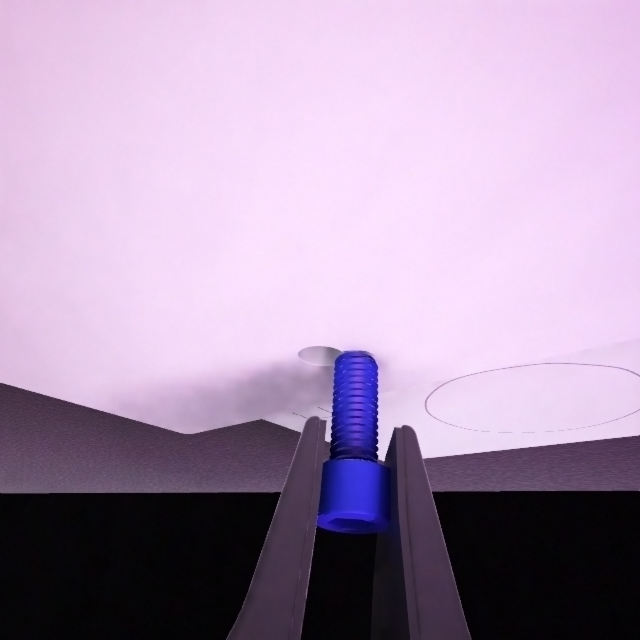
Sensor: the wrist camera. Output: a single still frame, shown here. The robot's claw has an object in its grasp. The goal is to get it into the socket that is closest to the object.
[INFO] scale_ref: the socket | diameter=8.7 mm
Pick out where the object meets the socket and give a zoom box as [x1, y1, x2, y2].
[240, 320, 480, 560]
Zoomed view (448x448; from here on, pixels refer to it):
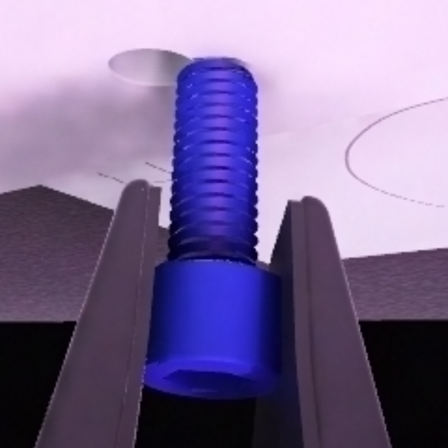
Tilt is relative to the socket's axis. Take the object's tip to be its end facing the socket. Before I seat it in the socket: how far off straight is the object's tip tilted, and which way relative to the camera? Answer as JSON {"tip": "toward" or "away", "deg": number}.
{"tip": "away", "deg": 8}
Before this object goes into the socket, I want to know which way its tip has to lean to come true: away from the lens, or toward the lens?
Toward the lens
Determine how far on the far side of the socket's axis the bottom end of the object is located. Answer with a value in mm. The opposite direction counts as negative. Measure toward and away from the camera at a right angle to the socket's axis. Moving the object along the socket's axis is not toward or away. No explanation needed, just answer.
-1
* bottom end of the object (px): [217, 81]
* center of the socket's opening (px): [153, 68]
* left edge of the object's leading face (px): [176, 79]
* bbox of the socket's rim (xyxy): [109, 50, 197, 86]
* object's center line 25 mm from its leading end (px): [210, 345]
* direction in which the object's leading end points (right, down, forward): [0.07, -0.81, 0.59]
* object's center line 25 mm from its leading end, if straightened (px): [209, 353]
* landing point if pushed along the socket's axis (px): [217, 69]
